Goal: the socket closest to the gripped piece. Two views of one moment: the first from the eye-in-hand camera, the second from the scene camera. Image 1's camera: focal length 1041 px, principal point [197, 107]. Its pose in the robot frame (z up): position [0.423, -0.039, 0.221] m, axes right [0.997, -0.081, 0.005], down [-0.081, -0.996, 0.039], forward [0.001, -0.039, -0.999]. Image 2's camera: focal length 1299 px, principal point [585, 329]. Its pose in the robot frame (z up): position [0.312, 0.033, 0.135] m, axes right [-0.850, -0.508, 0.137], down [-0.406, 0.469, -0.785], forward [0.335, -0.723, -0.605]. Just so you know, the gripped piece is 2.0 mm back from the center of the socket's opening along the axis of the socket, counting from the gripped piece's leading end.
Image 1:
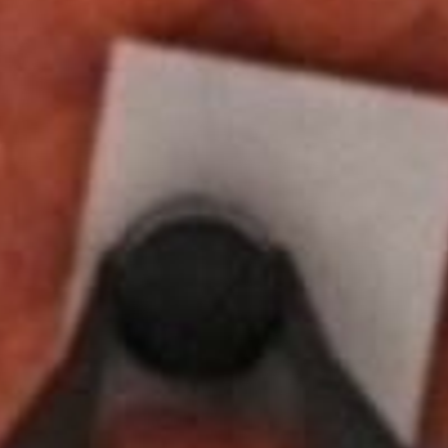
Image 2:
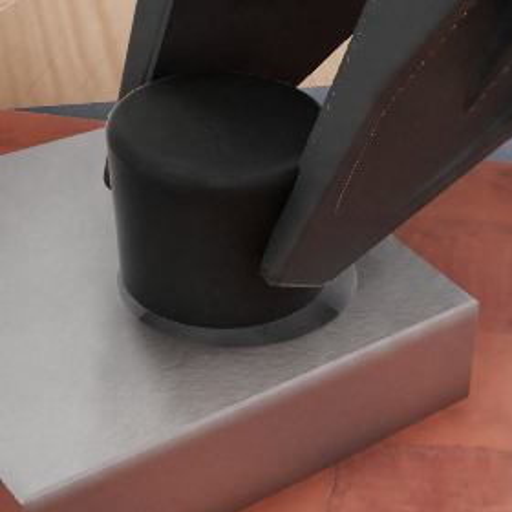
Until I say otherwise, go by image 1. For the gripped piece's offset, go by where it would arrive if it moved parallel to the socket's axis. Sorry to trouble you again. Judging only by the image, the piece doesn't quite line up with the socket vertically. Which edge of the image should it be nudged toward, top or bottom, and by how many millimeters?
Bottom, 2 mm
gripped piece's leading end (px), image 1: [196, 275]
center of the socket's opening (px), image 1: [195, 283]
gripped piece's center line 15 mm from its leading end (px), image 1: [196, 292]
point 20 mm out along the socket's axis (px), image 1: [195, 307]
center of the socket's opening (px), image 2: [239, 274]
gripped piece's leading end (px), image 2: [227, 268]
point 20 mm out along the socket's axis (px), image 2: [236, 154]
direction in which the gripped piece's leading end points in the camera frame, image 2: [-0.14, 0.78, 0.61]
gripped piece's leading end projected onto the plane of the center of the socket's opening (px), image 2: [227, 279]
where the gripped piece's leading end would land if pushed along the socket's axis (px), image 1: [196, 273]
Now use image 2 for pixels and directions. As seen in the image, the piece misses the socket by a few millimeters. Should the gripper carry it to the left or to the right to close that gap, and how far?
To the right, 2 mm
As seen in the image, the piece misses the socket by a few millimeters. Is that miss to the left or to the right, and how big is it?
To the left, 2 mm
